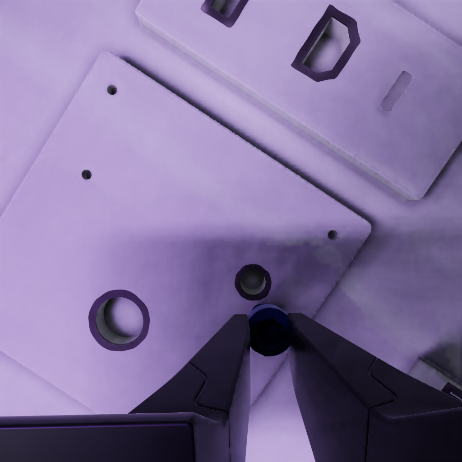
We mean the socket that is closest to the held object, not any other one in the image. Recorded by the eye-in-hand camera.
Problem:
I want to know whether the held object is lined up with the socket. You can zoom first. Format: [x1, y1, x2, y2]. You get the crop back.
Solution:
[180, 240, 330, 390]
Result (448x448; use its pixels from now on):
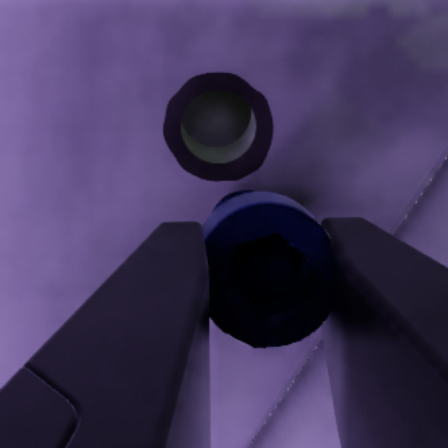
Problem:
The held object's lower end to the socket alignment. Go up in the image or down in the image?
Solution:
Up
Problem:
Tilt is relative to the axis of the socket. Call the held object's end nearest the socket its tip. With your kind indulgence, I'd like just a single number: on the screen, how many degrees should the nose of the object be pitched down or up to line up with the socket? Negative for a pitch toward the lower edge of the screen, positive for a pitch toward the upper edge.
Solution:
+7°
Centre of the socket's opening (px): [218, 127]
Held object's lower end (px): [244, 226]
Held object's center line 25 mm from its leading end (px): [265, 268]
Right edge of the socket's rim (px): [256, 127]
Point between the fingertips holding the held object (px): [249, 272]
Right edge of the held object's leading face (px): [281, 226]
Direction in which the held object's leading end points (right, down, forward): [0.01, 0.07, 1.00]
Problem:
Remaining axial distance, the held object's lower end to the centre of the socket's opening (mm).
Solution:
Can't tell exactly from nearly end-on: probably 0 to 7 mm. A side view would settle it.
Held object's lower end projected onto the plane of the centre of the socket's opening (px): [243, 221]
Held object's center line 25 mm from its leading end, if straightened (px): [261, 303]
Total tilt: 7 degrees
